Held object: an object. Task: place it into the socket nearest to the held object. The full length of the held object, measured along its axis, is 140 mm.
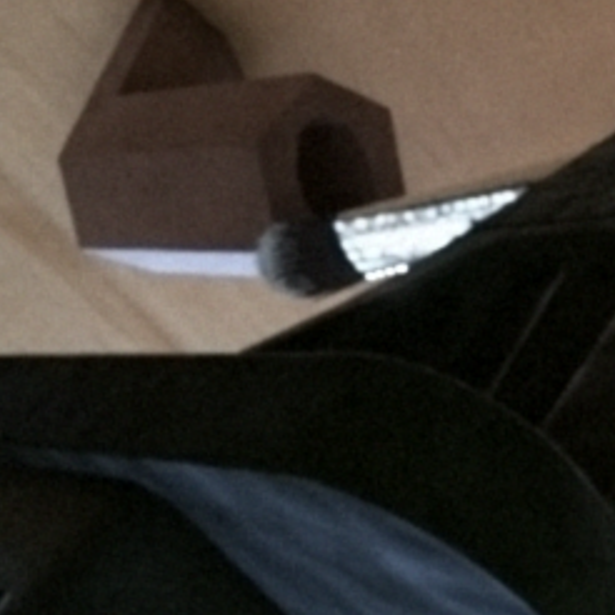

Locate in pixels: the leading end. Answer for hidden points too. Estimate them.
(263, 272)
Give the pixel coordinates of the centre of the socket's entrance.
(336, 177)
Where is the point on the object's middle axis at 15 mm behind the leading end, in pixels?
(358, 247)
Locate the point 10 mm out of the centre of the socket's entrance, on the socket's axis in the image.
(392, 175)
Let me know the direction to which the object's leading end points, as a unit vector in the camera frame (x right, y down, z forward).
[-0.78, 0.20, 0.60]
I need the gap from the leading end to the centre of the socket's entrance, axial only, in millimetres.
4
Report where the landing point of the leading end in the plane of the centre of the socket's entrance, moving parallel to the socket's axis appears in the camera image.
(243, 272)
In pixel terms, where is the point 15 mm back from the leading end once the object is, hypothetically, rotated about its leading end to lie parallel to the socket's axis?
(351, 276)
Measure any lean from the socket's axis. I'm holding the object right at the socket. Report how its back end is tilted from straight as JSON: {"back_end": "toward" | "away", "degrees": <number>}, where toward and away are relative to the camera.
{"back_end": "away", "degrees": 6}
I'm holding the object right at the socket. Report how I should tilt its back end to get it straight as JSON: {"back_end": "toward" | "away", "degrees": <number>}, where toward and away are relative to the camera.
{"back_end": "toward", "degrees": 6}
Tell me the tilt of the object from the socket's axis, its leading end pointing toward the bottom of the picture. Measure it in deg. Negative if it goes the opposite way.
12
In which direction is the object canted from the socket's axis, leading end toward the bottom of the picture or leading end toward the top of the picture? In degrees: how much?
12 degrees down
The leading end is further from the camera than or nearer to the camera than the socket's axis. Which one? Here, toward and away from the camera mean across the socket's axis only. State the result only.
nearer
